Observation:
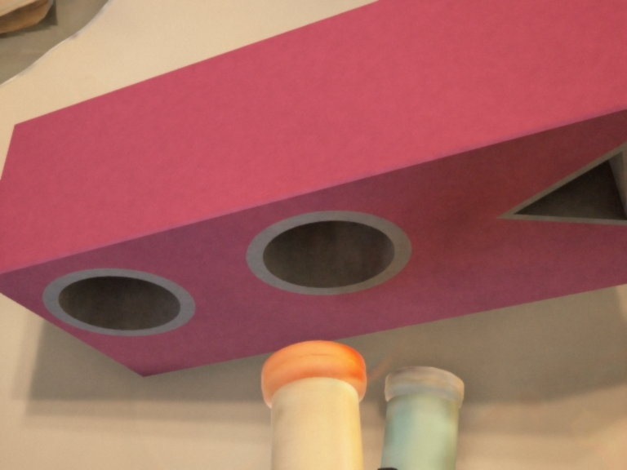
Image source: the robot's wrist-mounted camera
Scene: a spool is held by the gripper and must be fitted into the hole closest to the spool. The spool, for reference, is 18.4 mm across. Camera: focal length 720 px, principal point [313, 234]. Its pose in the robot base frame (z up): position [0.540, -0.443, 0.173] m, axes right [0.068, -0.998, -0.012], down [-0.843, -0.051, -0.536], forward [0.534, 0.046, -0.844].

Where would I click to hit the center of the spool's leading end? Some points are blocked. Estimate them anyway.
[313, 366]
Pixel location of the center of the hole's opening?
[328, 256]
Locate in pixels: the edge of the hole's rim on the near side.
[328, 219]
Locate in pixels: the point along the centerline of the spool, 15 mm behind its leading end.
[316, 444]
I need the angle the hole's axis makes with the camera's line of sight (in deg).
59°
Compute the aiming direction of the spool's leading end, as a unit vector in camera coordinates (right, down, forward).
[-0.03, -0.72, 0.69]
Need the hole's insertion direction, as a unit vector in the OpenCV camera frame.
[-0.03, -0.84, 0.54]
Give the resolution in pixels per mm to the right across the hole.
5.4
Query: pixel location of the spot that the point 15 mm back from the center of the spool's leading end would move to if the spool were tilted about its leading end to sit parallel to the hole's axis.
[315, 451]
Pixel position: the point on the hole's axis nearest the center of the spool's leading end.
[332, 351]
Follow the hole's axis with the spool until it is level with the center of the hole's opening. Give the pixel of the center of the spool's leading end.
[310, 274]
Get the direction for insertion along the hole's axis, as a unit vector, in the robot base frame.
[1.00, 0.09, 0.00]
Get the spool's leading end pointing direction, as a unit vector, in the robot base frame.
[0.97, 0.10, -0.20]
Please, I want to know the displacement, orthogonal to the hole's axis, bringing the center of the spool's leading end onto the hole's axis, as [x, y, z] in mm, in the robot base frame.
[0.3, -3.4, 6.3]
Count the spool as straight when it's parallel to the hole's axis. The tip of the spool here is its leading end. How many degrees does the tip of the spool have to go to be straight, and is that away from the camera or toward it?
12°, toward the camera
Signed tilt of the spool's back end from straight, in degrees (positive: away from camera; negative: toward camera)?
-12°
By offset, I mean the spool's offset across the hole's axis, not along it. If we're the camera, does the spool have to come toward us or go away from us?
toward us
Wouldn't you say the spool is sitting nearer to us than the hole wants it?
No
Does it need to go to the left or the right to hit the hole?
right
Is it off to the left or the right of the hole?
left
